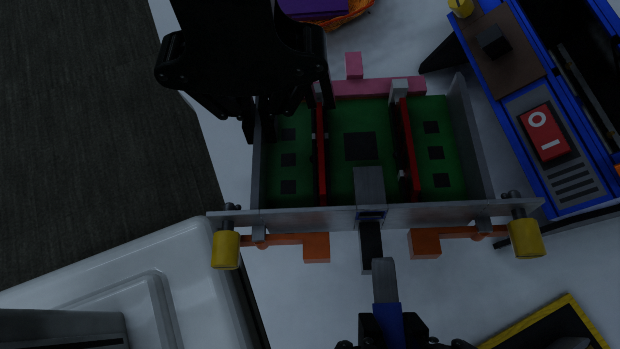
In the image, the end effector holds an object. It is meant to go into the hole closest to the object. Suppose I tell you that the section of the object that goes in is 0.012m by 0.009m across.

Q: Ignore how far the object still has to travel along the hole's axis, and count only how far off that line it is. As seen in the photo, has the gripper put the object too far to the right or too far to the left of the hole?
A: It has put it too far to the right.
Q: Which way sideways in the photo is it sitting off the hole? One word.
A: right
